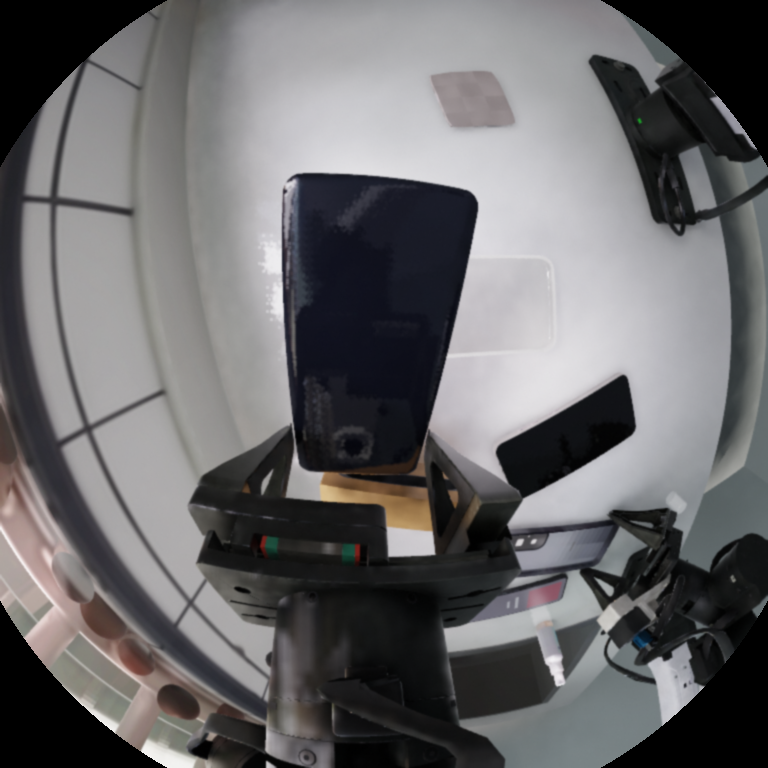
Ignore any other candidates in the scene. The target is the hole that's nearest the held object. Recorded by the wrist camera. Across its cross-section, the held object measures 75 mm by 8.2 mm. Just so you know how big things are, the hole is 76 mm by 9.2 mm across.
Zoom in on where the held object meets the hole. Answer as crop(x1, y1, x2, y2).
crop(130, 70, 590, 530)
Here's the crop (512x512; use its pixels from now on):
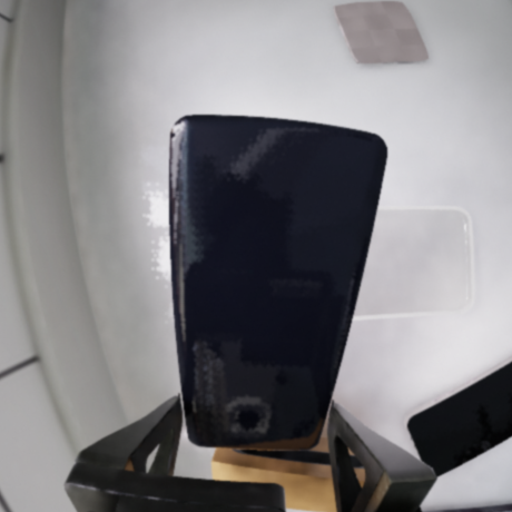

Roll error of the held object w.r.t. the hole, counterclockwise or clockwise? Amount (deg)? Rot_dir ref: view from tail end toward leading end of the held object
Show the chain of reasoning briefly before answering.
Across its leading end, its midline runs from (195, 443) to (310, 447)
Matched to the hole, that would run from (197, 436) to (311, 455)
So it's rolled about 10° counterclockwise
=> counterclockwise, 10°

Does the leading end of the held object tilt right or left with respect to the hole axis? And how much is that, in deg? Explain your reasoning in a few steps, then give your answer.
Leading end at (253, 446)
50 mm back along its center line: (258, 382)
If it were straight, that would be at (256, 376)
The difference has a component of 2.5 px right
At about 2.06 px/mm, that's 2.5 / 2.06 = 1.2 mm
Its tail end leans asin(1.2 / 50) = 1° that way, so its leading end points left
=> left, 1°

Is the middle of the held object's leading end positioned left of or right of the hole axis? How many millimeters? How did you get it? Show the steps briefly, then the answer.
Leading end at (253, 446), hole at (303, 455)
Gap along the axis ≈ 5.1 mm
Pushed straight in, it lands at (253, 452)
Its miss has a component of 50.5 px left
Scale that way ≈ 1.7 px/mm
Offset = 50.5 / 1.7 = 29.7 mm
=> left, 29.7 mm

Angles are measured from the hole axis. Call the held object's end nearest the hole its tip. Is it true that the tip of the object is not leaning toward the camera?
Yes

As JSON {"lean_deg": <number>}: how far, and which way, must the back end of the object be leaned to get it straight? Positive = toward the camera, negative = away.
{"lean_deg": -6}
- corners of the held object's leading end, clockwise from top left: (196, 439), (310, 443), (311, 452), (194, 448)
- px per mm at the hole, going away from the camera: 1.2
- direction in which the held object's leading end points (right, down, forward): [-0.10, 0.80, 0.59]
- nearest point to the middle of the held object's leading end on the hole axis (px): (304, 450)
